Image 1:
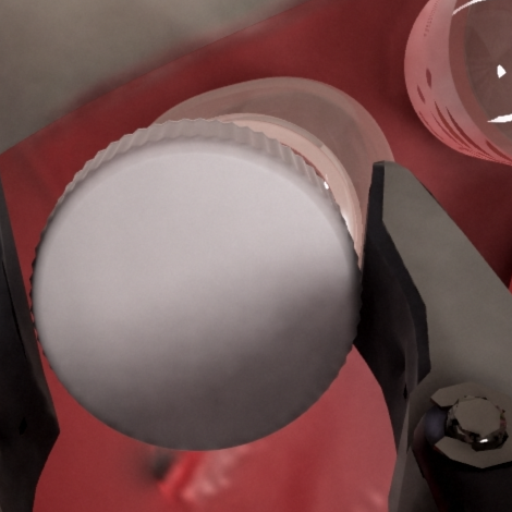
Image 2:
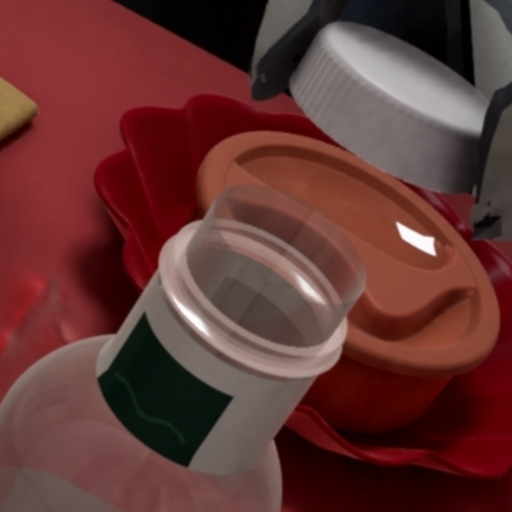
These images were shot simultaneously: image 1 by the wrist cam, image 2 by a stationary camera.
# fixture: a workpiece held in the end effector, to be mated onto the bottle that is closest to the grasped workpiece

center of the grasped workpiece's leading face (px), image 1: [197, 271]
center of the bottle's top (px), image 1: [242, 233]
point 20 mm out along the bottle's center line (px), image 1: [233, 249]
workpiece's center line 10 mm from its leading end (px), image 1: [195, 295]
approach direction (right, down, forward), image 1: [0.12, -0.12, 0.98]
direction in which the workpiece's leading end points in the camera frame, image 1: [0.03, -0.26, 0.97]
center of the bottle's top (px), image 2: [262, 285]
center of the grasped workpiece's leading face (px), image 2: [381, 133]
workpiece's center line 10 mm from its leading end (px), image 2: [407, 90]
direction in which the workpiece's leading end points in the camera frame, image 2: [-0.48, 0.80, 0.35]
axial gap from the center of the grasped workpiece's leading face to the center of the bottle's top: 44.2 mm
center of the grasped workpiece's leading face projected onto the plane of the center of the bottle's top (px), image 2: [272, 295]
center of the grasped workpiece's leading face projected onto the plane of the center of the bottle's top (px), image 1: [225, 232]
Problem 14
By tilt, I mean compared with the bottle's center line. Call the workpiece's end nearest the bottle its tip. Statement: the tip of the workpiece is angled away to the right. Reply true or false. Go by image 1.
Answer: false
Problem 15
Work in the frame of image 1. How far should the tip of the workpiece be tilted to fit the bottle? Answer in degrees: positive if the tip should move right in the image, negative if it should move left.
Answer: +5°
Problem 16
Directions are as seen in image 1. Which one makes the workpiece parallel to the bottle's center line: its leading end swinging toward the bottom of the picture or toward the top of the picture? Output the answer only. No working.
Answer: down
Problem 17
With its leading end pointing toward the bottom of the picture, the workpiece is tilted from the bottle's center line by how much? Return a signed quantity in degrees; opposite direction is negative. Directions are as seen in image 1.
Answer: -8
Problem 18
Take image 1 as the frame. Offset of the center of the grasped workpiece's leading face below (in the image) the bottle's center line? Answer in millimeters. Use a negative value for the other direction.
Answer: -0.2
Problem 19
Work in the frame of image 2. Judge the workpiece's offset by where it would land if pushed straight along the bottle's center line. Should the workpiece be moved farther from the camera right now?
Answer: Yes
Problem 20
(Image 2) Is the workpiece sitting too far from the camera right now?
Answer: No
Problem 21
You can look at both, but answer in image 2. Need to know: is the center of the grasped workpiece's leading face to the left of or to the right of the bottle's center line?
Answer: right
